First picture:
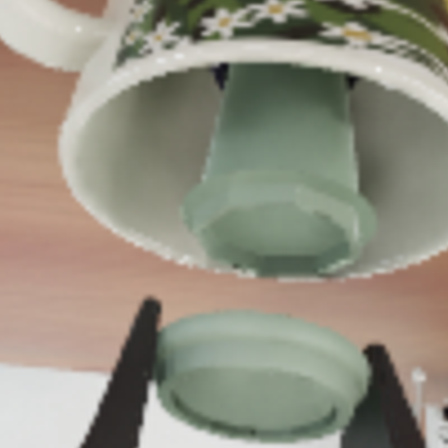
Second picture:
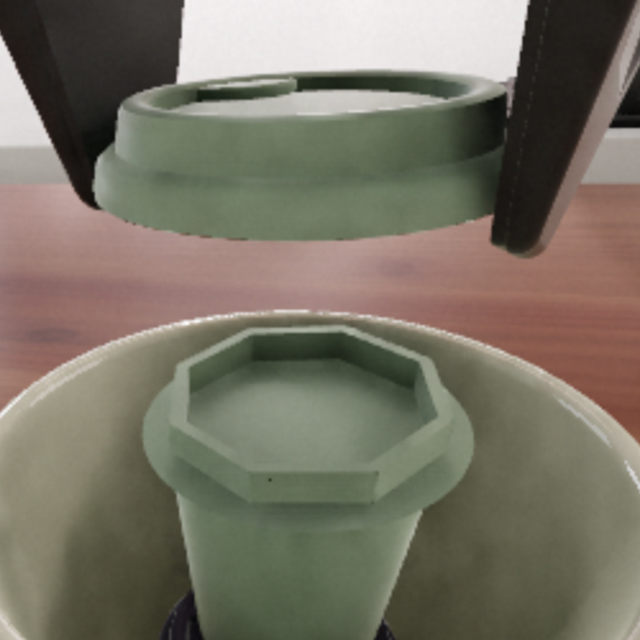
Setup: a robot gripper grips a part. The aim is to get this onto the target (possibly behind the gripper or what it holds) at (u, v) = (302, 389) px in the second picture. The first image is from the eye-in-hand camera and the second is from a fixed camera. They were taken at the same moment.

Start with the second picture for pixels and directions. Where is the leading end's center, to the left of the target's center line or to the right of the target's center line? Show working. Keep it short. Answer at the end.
Leading end at [296, 184], target at [302, 389]
Gap along the axis ≈ 21.5 mm
Pushed straight on, it lands at [283, 390]
Its miss has a component of 19.0 px to the left
Scale that way ≈ 9.49 px/mm
Offset = 19.0 / 9.49 = 2.0 mm
=> Left
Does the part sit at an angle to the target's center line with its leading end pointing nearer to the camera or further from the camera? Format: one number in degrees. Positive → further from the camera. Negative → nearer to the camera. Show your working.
Leading end at [296, 184]
10 mm back along its center line: [306, 51]
If it were straight, that would be at [304, 53]
The difference has a component of 2.7 px further from the camera
At about 2.6 px/mm, that's 2.7 / 2.6 = 1.0 mm
Its tail end leans asin(1.0 / 10) = 6° that way, so its leading end points nearer to the camera
=> -6
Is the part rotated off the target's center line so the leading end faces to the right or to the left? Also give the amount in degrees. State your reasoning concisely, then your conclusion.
Leading end at [296, 184]
10 mm back along its center line: [306, 51]
If it were straight, that would be at [304, 53]
The difference has a component of 2.3 px to the right
At about 12.84 px/mm, that's 2.3 / 12.84 = 0.2 mm
Its tail end leans asin(0.2 / 10) = 1° that way, so its leading end points to the left
=> Left, 1 degree
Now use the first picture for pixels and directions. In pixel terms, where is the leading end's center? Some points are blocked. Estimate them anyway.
[256, 363]
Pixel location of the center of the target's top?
[275, 243]
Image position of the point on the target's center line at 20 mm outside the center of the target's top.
[268, 354]
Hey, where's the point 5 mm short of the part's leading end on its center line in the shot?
[254, 394]
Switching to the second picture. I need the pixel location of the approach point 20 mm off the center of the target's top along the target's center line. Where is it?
[318, 199]
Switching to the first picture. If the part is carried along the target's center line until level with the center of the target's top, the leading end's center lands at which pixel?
[264, 244]
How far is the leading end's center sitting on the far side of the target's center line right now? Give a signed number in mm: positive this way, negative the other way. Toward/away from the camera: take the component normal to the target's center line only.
0.7
